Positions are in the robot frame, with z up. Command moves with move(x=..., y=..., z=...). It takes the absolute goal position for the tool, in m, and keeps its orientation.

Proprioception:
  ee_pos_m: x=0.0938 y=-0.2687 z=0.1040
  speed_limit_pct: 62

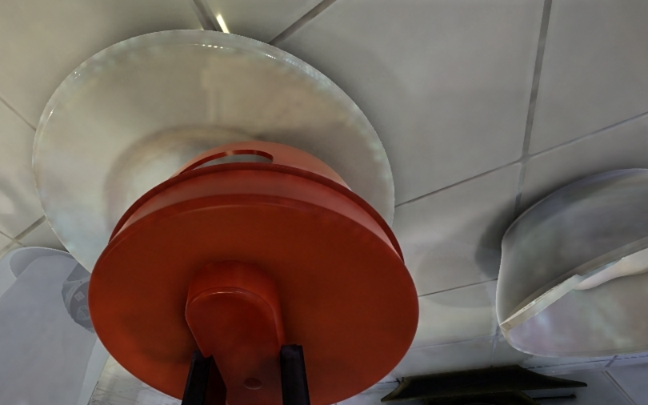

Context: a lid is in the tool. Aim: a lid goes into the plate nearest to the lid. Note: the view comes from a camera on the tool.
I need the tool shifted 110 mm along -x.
move(x=-0.0162, y=-0.2687, z=0.1040)
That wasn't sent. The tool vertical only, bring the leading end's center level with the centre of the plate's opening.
move(x=0.0938, y=-0.2687, z=0.0901)
